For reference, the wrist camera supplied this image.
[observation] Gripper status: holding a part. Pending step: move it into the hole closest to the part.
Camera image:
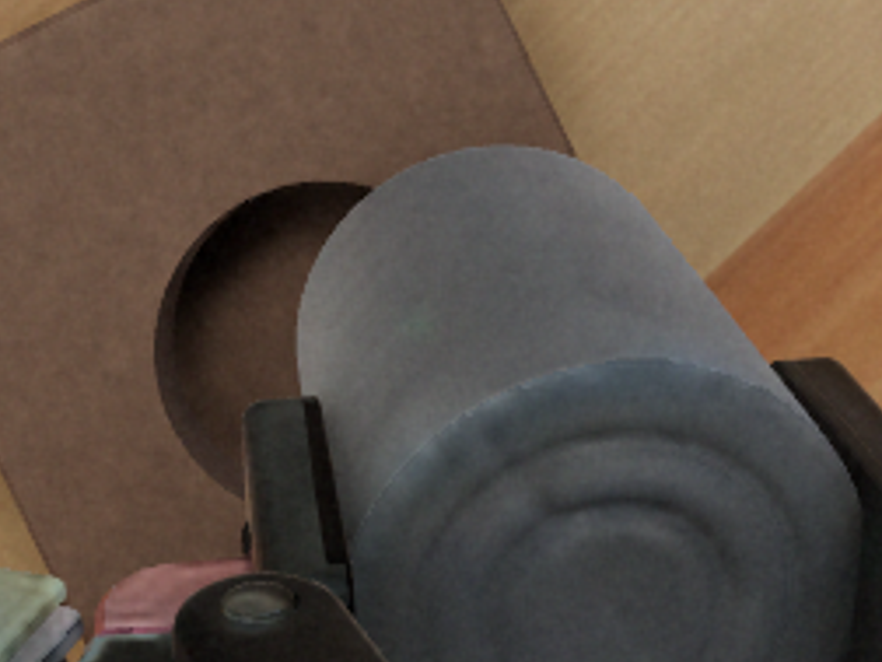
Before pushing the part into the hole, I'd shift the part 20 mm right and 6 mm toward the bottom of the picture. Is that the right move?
No. That move goes the wrong way. Tilt the part's tail end 6° left and 15° toward the top of the picture, pivoting on its leading end. Shift the part 20 mm left and 6 mm toward the bottom of the picture. Then slide it straight in.
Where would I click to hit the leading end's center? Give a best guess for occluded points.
[492, 334]
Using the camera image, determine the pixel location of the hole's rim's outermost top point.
[324, 180]
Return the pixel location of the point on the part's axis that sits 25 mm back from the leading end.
[532, 427]
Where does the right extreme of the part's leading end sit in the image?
[683, 325]
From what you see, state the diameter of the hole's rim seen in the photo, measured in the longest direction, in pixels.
342
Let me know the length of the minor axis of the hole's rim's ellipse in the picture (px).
337
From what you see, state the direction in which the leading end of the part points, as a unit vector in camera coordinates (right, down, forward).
[0.01, -0.25, 0.97]
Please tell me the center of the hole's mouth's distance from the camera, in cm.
24.2 cm
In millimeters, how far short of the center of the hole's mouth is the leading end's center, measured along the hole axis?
Can't tell exactly when looking along the axis: probably 33 to 58 mm. A look from the side would help.
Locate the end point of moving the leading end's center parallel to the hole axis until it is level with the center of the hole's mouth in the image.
[479, 304]
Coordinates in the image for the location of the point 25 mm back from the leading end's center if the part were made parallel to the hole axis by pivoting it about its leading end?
[504, 361]
